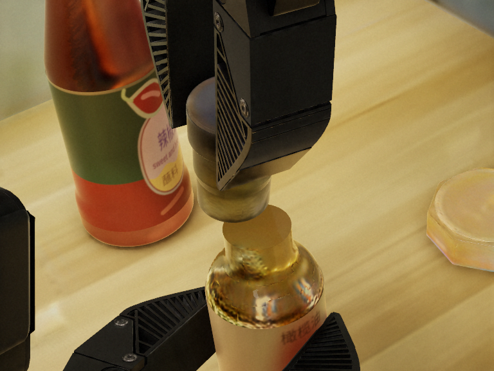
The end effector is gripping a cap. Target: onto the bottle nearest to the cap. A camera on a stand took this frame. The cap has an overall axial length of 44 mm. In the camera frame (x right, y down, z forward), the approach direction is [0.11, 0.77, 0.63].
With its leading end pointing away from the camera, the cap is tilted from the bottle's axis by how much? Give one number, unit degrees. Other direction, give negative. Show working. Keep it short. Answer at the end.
Leading end at (233, 196)
10 mm back along its center line: (233, 176)
If it were straight, that would be at (230, 175)
The difference has a component of 1.6 px toward the camera
At about 1.76 px/mm, that's 1.6 / 1.76 = 0.9 mm
Its tail end leans asin(0.9 / 10) = 5° that way, so its leading end points away from the camera
=> 5
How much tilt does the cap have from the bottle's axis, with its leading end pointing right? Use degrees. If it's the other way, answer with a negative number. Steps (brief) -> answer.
Leading end at (233, 196)
10 mm back along its center line: (233, 176)
If it were straight, that would be at (230, 175)
The difference has a component of 3.0 px right
At about 2.81 px/mm, that's 3.0 / 2.81 = 1.1 mm
Its tail end leans asin(1.1 / 10) = 6° that way, so its leading end points left
=> -6
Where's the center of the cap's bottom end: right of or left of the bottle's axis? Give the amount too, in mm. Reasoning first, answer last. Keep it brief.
Leading end at (233, 196), bottle at (257, 226)
Gap along the axis ≈ 5.0 mm
Pushed straight on, it lands at (235, 207)
Its miss has a component of 18.9 px left
Scale that way ≈ 2.77 px/mm
Offset = 18.9 / 2.77 = 6.8 mm
=> Left, 6.8 mm
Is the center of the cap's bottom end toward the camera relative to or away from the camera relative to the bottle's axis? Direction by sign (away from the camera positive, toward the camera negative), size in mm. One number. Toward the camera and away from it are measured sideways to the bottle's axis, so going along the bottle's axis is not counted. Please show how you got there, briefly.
Leading end at (233, 196), bottle at (257, 226)
Gap along the axis ≈ 5.0 mm
Pushed straight on, it lands at (235, 207)
Its miss has a component of 22.2 px away from the camera
Scale that way ≈ 1.82 px/mm
Offset = 22.2 / 1.82 = 12.2 mm
=> 12.2
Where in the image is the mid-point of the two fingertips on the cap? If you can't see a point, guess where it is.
(228, 146)
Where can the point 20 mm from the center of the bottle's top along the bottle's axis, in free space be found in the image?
(251, 183)
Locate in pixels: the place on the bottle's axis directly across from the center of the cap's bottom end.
(255, 216)
